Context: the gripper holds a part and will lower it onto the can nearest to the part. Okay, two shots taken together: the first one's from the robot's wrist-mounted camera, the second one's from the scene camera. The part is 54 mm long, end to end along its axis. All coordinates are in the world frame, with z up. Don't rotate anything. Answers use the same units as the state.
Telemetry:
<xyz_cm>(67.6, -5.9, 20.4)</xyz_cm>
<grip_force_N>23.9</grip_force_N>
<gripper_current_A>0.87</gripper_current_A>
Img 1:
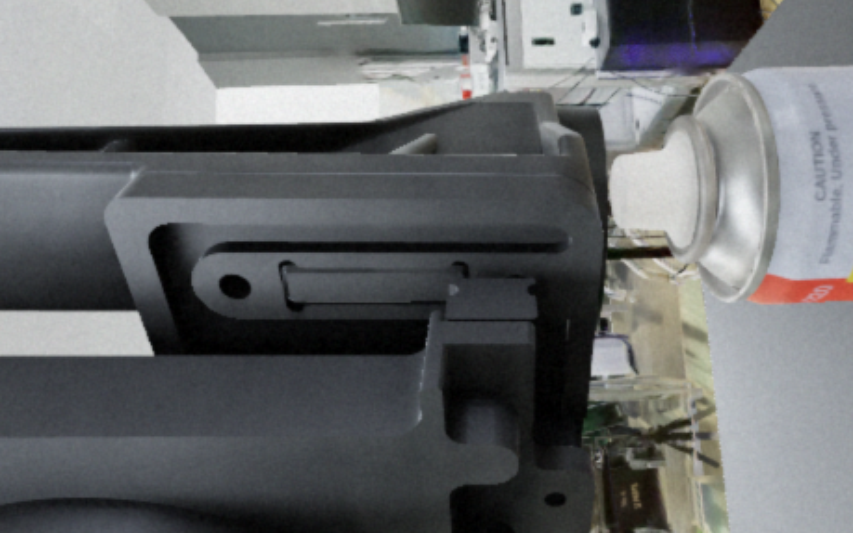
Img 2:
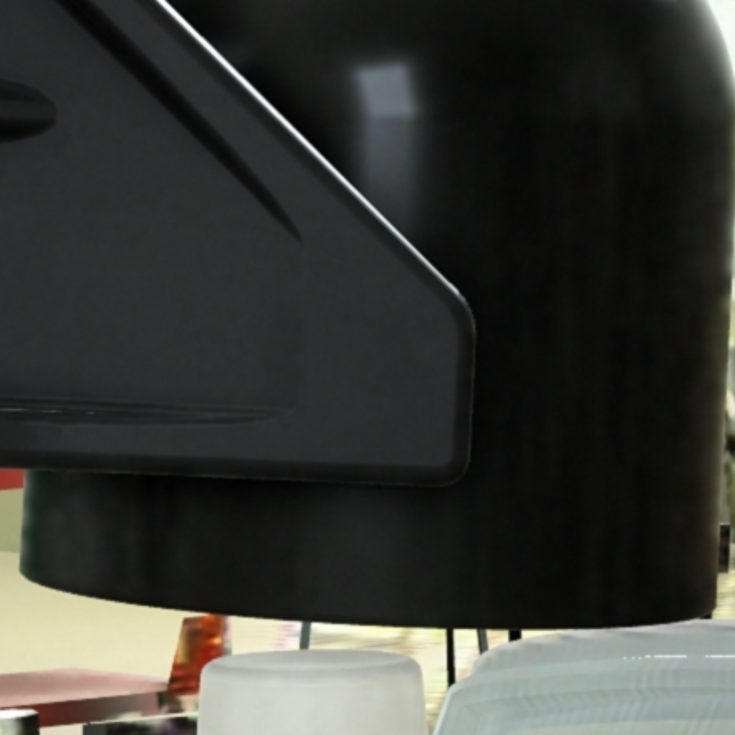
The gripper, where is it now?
(67.6, -5.9, 20.4)
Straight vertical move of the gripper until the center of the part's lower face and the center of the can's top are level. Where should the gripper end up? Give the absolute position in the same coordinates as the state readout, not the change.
(67.6, -5.9, 20.0)
